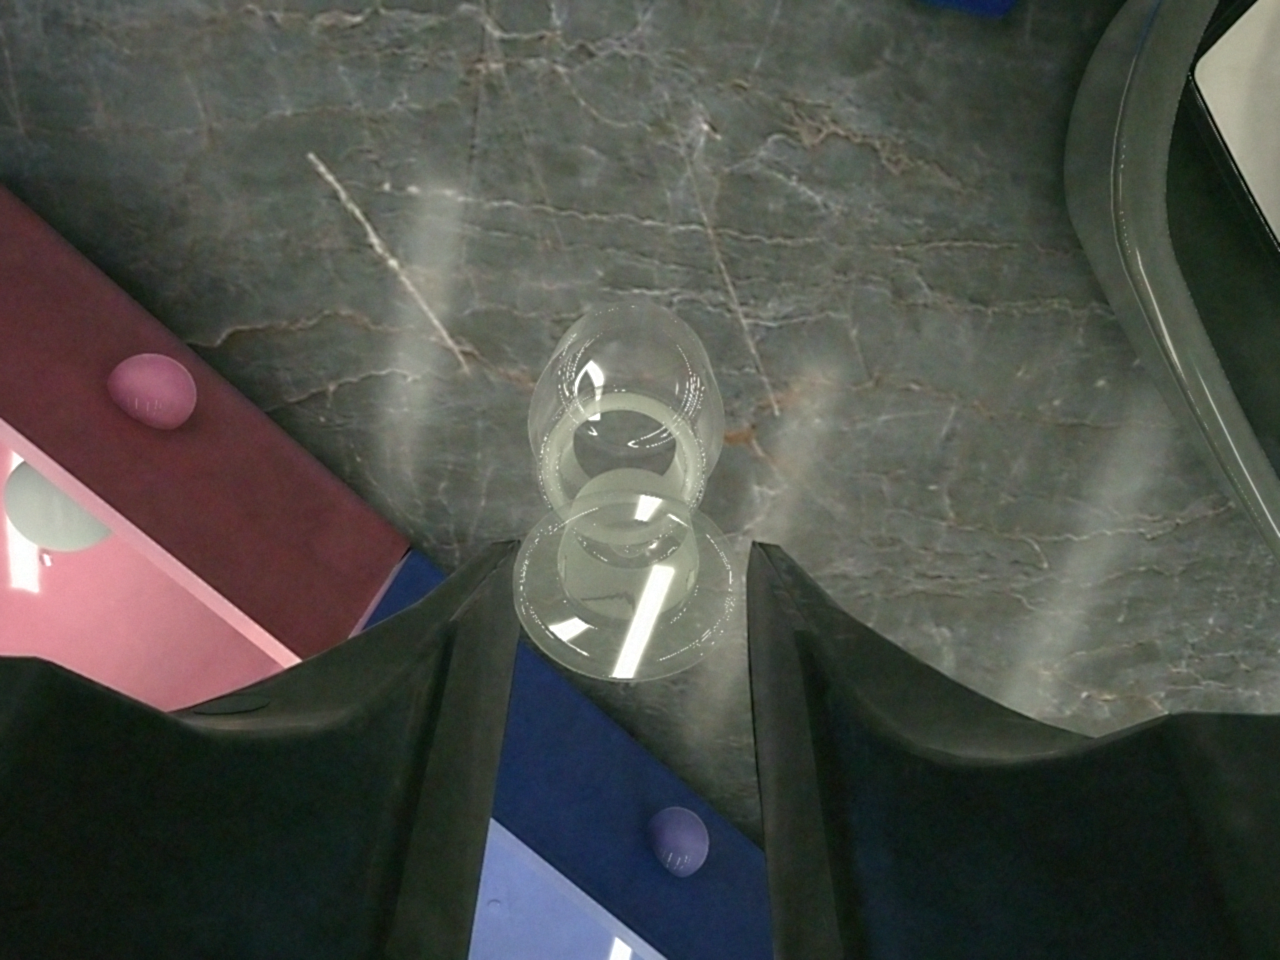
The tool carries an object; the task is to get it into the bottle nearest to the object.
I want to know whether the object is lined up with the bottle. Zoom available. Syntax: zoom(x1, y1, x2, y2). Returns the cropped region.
zoom(410, 330, 740, 660)
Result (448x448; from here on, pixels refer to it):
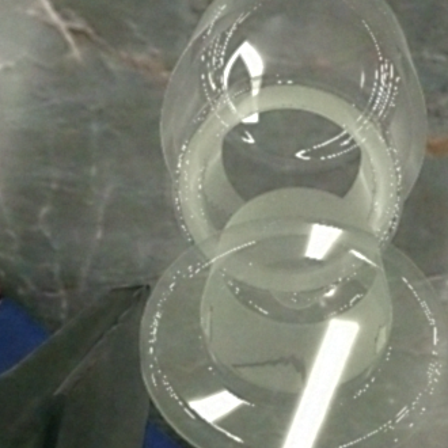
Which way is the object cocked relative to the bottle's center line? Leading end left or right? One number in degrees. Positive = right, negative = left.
-1
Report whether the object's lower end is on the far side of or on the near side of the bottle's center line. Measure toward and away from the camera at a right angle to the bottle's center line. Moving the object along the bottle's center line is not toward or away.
far side
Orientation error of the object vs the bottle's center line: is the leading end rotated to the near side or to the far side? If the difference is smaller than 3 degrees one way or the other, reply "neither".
near side
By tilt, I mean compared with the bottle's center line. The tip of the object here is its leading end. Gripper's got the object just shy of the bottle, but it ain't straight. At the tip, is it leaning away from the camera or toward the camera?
Toward
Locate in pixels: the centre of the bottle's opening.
(288, 191)
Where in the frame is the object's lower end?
(298, 258)
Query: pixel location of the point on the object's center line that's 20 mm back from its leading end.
(295, 344)
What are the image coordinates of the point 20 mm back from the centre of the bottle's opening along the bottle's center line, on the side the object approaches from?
(283, 240)
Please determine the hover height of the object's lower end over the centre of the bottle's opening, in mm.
11.2 mm
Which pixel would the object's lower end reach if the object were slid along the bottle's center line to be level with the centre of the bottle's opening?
(300, 230)
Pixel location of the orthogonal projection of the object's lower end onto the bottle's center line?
(285, 217)
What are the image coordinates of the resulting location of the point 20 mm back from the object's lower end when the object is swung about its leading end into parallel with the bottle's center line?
(294, 319)
